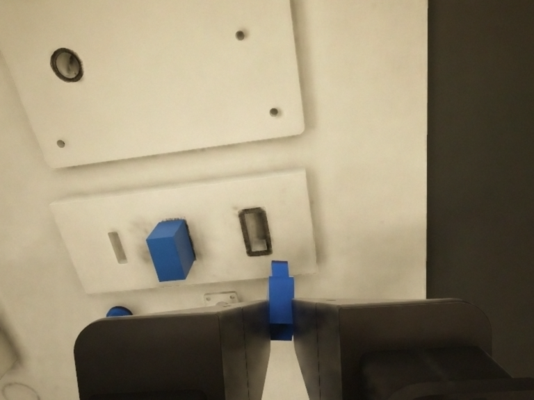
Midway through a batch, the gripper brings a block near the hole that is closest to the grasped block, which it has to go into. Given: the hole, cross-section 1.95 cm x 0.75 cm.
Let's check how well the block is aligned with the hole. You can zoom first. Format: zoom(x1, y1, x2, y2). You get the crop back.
zoom(170, 200, 370, 400)
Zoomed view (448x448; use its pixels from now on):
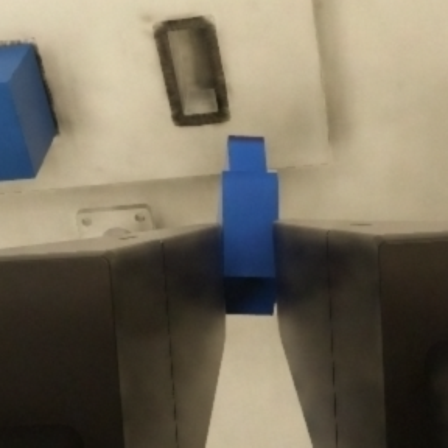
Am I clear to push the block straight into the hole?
Not yet. Tilt the block's tail end 7° left and 11° to the near side, pivoting on its leading end. Turn it 14° counterclockwise, as seen from its tail end. Shift the block 12 mm left and 10 mm to the near side. Then guide it straight in.
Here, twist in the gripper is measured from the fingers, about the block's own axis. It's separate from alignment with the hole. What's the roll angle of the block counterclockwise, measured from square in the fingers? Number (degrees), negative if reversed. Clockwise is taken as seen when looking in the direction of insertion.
-8
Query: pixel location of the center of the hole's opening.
[192, 73]
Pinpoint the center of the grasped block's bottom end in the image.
[241, 172]
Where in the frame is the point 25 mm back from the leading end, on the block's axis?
[248, 288]
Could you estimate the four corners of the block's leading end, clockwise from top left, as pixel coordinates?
[228, 135], [264, 136], [253, 207], [219, 205]
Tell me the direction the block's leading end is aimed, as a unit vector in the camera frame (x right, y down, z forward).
[-0.02, -0.57, 0.82]
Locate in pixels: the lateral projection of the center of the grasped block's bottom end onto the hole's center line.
[183, 118]
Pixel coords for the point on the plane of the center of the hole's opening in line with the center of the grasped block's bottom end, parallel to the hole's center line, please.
[245, 123]
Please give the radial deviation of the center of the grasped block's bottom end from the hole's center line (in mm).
15 mm
